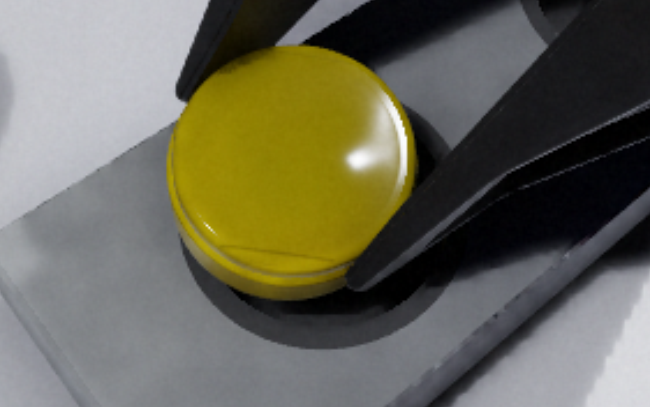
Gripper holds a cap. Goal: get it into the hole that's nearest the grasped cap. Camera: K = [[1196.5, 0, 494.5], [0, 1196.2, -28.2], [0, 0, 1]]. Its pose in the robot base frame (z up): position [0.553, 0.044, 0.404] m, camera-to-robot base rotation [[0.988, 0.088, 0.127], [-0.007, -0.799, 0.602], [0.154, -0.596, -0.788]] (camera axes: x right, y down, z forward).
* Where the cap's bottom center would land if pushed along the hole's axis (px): [289, 194]
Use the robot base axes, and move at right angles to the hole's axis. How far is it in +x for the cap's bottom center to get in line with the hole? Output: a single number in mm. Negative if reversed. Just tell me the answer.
6.5
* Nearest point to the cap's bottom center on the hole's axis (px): [327, 196]
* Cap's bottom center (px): [290, 183]
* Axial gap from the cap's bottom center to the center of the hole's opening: 4.0 mm
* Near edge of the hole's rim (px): [319, 327]
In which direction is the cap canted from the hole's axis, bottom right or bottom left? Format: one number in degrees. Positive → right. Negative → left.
-4
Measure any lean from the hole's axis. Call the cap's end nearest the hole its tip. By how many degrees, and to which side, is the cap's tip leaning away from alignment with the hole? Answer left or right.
4 degrees, left
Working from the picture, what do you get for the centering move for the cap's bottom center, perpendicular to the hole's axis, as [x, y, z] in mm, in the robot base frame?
[6.5, -1.9, 0.0]
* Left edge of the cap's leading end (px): [170, 176]
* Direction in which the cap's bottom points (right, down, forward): [-0.22, 0.49, 0.85]
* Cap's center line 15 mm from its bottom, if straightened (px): [292, 141]
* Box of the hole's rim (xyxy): [200, 100, 449, 326]
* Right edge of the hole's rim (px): [449, 212]
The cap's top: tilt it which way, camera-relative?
Away from the camera.
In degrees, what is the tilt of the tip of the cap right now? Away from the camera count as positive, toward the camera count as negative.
+7°
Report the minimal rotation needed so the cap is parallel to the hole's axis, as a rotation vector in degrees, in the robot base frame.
[-7, -4, 0]
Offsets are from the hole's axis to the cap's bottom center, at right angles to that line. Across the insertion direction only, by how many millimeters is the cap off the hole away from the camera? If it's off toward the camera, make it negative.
+2.1 mm
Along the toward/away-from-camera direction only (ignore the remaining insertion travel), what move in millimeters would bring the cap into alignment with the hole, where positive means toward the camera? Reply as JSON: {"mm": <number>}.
{"mm": 2.1}
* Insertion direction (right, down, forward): [-0.15, 0.60, 0.79]
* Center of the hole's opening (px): [326, 206]
